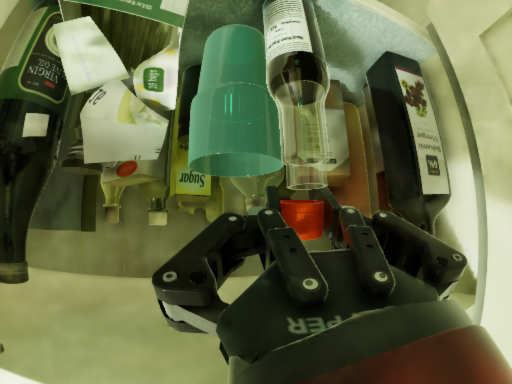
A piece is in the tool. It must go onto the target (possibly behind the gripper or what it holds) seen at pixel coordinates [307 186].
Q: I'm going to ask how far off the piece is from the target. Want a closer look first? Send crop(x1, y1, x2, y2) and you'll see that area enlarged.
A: crop(240, 170, 340, 270)
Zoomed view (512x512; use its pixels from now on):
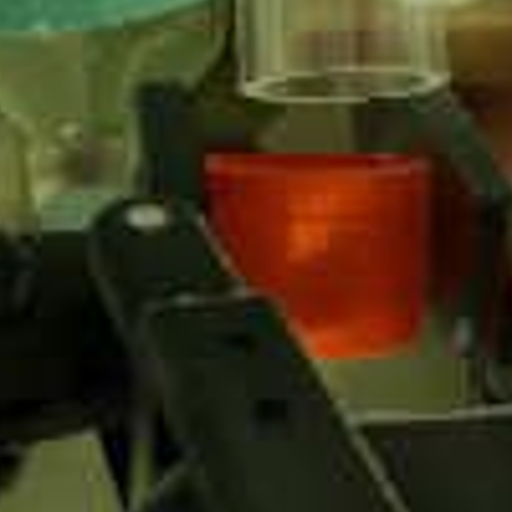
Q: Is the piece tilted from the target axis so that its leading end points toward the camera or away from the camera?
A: toward
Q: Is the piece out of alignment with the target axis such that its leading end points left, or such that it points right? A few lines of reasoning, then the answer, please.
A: Leading end at [305, 161]
20 mm back along its center line: [303, 315]
If it were straight, that would be at [311, 318]
The difference has a component of 8.4 px left
At about 7.78 px/mm, that's 8.4 / 7.78 = 1.1 mm
Its rear end leans asin(1.1 / 20) = 3° that way, so its leading end points right
Final answer: right
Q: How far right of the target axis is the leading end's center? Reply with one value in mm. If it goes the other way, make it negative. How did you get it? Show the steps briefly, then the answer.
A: Leading end at [305, 161], target at [344, 86]
Gap along the axis ≈ 8.5 mm
Pushed straight on, it lands at [302, 95]
Its miss has a component of 41.5 px left
Scale that way ≈ 7.88 px/mm
Offset = 41.5 / 7.88 = 5.3 mm
Final answer: -5.3
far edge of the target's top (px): [343, 101]
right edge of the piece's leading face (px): [429, 161]
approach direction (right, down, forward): [-0.02, -0.99, 0.14]
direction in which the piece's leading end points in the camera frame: [0.00, -1.00, -0.04]
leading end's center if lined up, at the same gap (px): [347, 154]
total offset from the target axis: 7.8 mm
